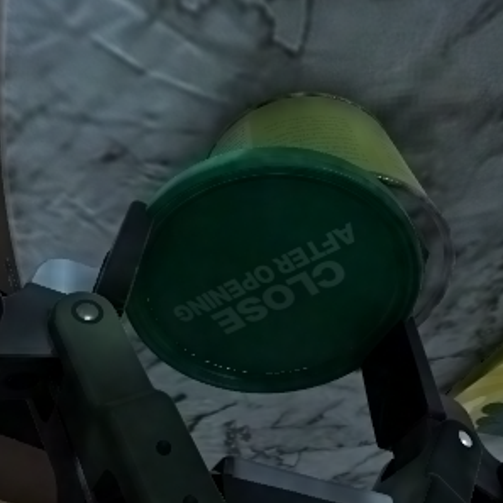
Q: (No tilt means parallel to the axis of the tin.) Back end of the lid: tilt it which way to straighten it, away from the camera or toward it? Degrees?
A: Away from the camera, 4°

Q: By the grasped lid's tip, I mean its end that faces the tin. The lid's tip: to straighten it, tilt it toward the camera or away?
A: Toward, by 4°.

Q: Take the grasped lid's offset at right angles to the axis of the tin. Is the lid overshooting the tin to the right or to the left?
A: left

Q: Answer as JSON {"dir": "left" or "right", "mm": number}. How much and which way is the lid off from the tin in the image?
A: {"dir": "left", "mm": 17}

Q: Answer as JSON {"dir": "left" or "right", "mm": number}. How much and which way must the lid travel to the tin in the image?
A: {"dir": "right", "mm": 17}

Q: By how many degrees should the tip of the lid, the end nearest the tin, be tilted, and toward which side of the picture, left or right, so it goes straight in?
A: 2° to the left

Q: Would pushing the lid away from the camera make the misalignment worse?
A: No

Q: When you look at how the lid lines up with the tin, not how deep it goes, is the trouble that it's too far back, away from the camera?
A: No
